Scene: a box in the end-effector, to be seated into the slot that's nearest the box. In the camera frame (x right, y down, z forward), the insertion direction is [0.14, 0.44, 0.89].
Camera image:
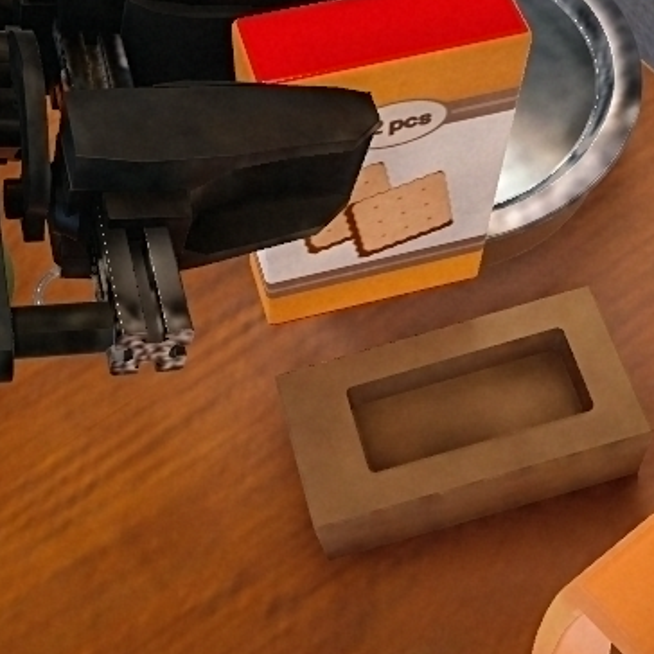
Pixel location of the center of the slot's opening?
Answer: [467, 398]
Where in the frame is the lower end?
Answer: [363, 272]
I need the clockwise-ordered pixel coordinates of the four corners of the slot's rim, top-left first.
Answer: [344, 388], [561, 325], [596, 409], [369, 474]
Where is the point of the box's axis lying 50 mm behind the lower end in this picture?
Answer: [374, 119]
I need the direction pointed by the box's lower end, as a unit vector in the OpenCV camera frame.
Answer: [0.01, 0.52, 0.85]
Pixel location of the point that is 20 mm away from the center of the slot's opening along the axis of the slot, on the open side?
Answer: [467, 361]
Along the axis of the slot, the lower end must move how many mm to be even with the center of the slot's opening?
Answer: 17.0 mm
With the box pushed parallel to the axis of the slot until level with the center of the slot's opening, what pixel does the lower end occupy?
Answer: [369, 307]
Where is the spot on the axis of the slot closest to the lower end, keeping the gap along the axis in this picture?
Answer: [467, 367]
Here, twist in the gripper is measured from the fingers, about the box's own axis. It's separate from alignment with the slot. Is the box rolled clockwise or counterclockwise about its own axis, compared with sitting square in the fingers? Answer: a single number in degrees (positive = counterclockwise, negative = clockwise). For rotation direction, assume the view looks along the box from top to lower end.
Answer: +1
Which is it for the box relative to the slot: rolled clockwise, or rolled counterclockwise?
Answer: counterclockwise
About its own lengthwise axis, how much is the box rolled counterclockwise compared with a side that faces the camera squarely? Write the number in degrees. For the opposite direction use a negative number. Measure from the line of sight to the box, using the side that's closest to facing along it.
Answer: +21
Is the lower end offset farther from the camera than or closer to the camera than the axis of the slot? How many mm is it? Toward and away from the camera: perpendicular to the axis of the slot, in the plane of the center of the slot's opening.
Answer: farther, 25.5 mm
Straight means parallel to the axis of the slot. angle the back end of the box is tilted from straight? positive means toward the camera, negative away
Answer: -5°
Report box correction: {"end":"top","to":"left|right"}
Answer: {"end":"top","to":"left"}
